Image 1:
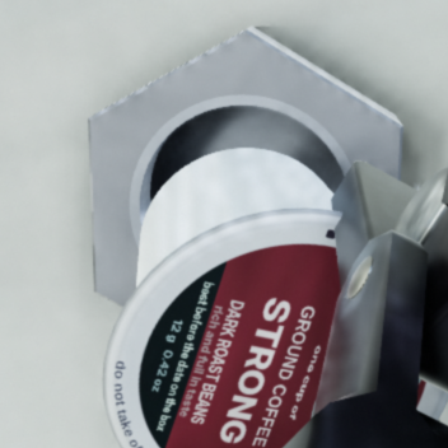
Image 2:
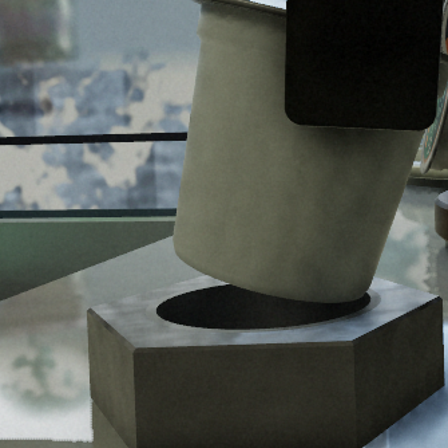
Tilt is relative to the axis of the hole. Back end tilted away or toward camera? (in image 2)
toward

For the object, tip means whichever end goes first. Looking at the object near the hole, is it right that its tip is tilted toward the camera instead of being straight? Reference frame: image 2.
No

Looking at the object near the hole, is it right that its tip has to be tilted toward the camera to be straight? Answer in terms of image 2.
Yes

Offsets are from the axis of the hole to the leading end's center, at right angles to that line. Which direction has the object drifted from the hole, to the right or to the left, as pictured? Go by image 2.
It has drifted to the right.

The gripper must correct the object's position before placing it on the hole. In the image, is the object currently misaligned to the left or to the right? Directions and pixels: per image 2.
To the right

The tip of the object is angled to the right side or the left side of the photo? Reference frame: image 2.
It is angled to the left side.

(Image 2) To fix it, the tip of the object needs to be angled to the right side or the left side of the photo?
It needs to be angled to the right side.

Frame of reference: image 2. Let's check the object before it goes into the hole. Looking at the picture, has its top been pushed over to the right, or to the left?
Right

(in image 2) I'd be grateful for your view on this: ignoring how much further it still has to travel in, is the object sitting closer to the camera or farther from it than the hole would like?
closer
